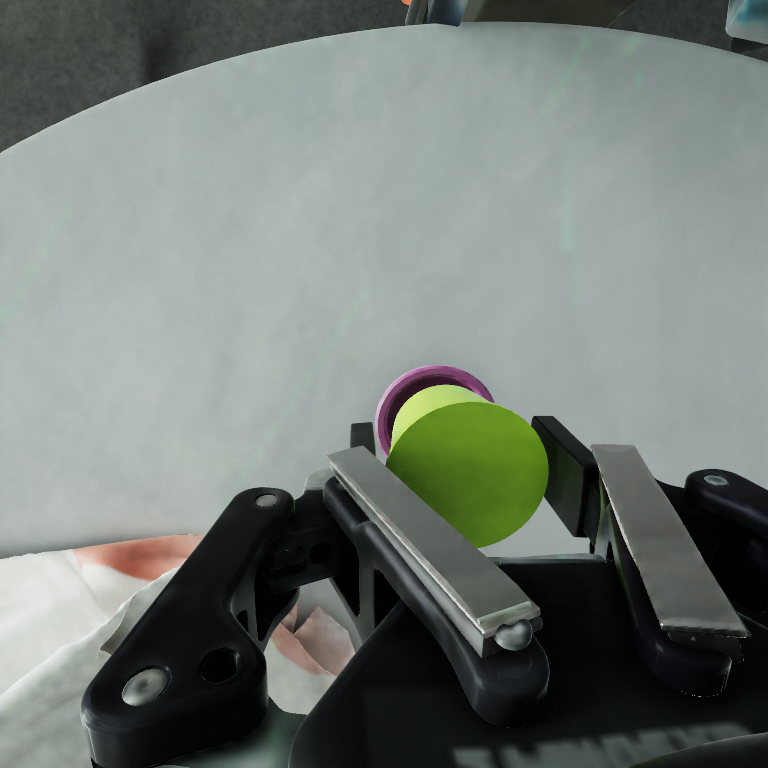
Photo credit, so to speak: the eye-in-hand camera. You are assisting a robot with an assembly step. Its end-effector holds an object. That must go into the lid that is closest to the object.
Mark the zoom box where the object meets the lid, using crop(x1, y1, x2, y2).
crop(340, 320, 540, 520)
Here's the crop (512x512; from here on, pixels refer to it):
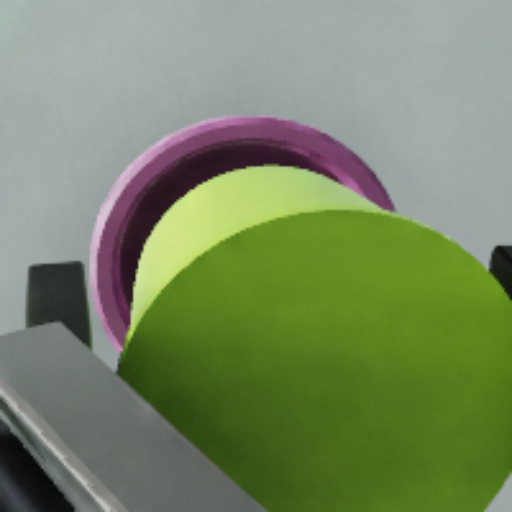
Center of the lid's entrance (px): (249, 266)
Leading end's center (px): (263, 283)
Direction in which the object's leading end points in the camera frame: [-0.07, -0.19, 0.98]
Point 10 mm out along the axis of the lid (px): (260, 280)
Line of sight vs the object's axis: 19.6 deg
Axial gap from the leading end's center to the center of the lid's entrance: 18.6 mm
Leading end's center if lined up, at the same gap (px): (271, 293)
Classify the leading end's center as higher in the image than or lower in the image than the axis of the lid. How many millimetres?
Higher, 1.6 mm
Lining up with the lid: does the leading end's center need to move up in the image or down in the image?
Down
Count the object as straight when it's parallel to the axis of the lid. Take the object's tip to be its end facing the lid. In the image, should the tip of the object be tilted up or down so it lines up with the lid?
down
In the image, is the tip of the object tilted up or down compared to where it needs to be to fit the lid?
up
